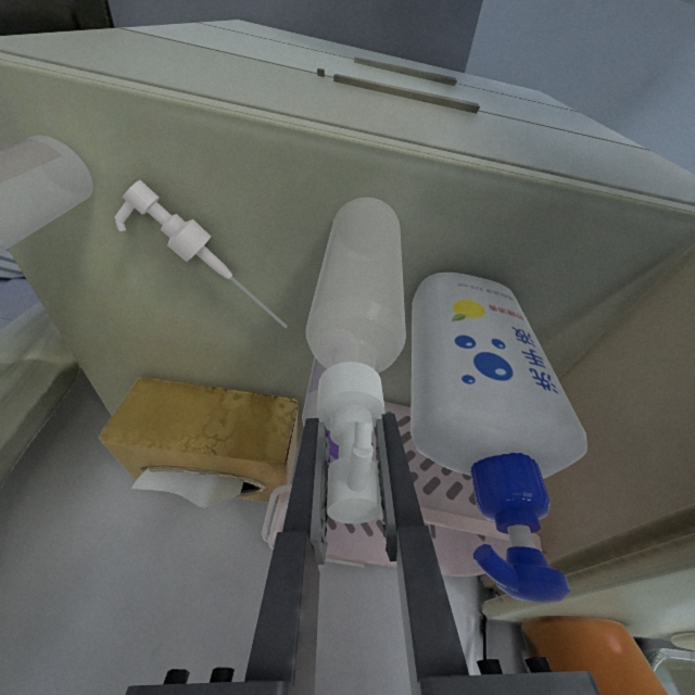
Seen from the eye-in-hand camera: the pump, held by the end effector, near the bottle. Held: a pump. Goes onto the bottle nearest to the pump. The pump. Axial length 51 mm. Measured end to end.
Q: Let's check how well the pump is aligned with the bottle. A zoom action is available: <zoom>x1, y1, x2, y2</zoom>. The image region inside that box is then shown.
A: <zoom>240, 280, 500, 540</zoom>
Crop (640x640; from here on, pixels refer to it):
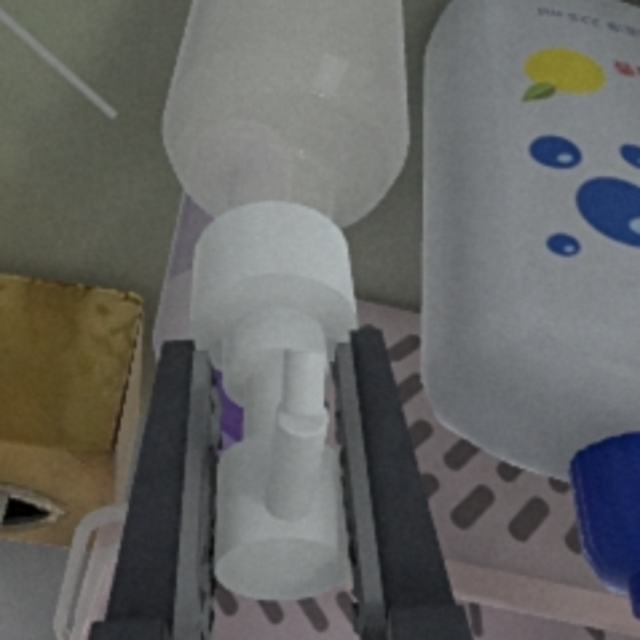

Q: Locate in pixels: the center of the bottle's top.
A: (279, 192)

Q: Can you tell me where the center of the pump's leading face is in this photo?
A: (271, 256)

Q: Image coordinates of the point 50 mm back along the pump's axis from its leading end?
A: (285, 559)

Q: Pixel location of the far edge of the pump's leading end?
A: (266, 310)

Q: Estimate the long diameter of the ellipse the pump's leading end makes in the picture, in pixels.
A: 154 px

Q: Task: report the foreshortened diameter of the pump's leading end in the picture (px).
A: 112 px

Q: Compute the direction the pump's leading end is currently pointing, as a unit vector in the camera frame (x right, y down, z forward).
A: [-0.03, -0.60, 0.80]

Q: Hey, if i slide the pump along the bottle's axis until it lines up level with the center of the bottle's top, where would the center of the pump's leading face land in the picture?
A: (277, 193)

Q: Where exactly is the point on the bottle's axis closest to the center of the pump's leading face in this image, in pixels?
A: (272, 255)

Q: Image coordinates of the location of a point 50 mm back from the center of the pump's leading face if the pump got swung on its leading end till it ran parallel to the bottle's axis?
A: (237, 584)

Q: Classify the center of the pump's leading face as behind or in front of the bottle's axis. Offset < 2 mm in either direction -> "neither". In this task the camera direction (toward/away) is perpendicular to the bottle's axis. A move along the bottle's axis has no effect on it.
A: neither

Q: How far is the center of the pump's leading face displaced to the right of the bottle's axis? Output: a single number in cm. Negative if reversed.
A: -0.03

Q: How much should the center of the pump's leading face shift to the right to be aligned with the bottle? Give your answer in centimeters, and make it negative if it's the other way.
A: +0.03

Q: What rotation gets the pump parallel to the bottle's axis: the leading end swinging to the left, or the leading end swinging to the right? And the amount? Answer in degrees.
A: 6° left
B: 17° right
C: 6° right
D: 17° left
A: C

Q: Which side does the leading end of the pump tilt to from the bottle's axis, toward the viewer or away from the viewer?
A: away

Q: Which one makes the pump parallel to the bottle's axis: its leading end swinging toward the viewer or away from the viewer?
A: toward
